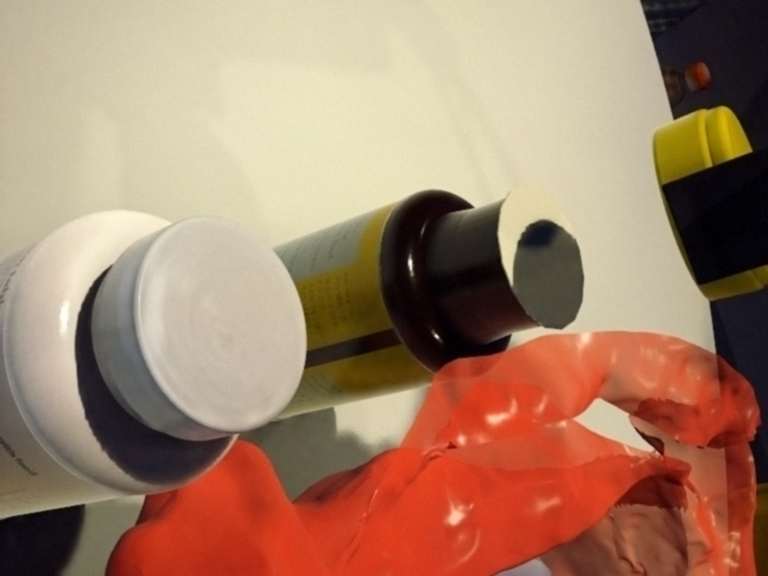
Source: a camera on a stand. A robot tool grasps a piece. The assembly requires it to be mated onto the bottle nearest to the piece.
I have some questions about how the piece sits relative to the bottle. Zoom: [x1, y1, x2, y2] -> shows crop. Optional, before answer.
[338, 0, 768, 430]
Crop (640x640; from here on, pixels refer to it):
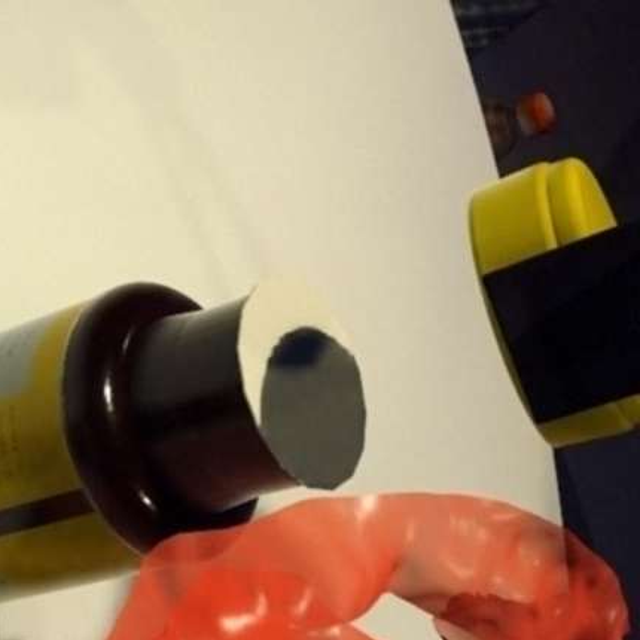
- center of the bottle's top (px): (305,381)
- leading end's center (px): (517,317)
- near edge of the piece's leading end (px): (490,324)
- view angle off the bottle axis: 60°
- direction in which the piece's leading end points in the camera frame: [-0.85, 0.28, 0.45]

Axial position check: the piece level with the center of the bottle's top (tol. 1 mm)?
no
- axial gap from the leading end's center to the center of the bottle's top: 37.1 mm
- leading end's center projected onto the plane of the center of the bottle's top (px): (306,379)
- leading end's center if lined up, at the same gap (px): (517,319)

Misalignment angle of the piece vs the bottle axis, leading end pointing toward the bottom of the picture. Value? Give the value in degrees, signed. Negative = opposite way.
+1

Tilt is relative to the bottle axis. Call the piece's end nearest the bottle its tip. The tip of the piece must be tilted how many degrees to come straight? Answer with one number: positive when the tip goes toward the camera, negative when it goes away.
-12°
